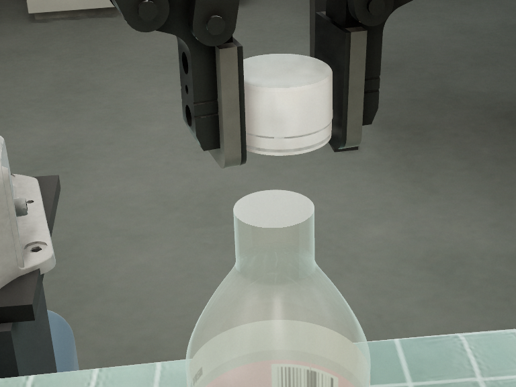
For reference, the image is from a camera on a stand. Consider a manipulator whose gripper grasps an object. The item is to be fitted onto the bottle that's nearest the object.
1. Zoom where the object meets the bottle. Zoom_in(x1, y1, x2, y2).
zoom_in(110, 10, 410, 310)
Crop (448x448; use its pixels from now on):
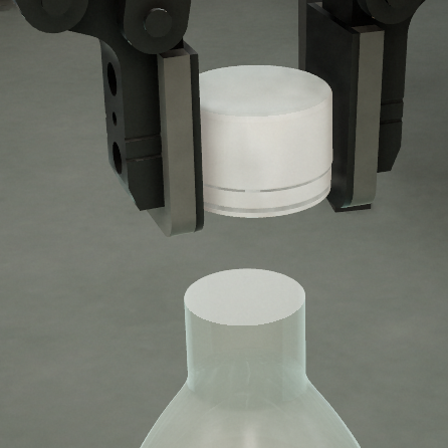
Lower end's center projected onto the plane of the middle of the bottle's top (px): [257, 305]
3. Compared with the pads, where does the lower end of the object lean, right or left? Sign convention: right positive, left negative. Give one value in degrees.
0
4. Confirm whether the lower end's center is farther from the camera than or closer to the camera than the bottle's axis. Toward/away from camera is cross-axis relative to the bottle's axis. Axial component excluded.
Closer
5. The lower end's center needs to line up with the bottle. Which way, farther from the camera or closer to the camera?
Farther
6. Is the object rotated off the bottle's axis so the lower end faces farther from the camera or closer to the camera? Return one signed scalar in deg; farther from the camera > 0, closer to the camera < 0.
0
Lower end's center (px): [254, 186]
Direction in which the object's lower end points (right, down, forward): [0.02, 0.89, 0.45]
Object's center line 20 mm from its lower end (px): [254, 92]
